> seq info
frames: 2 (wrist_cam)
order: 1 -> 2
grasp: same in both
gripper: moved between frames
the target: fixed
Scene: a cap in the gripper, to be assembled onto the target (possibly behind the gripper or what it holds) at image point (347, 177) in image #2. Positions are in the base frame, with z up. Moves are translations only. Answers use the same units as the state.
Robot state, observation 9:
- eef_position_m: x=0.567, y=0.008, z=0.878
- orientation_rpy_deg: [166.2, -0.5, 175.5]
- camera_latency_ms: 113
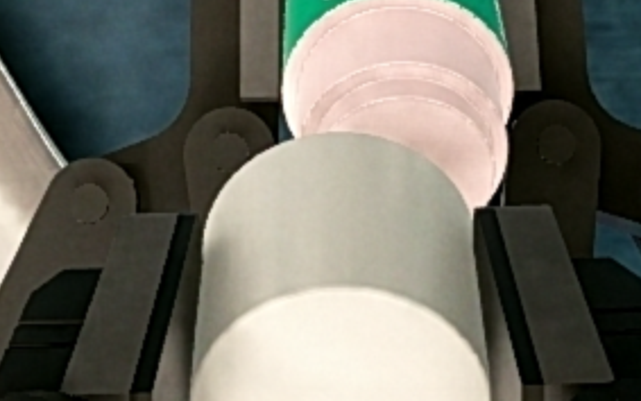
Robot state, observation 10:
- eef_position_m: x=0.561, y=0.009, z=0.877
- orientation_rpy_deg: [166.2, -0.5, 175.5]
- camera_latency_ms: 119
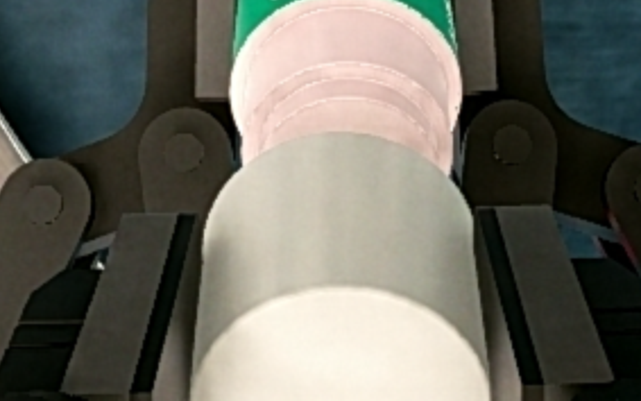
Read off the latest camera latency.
119 ms
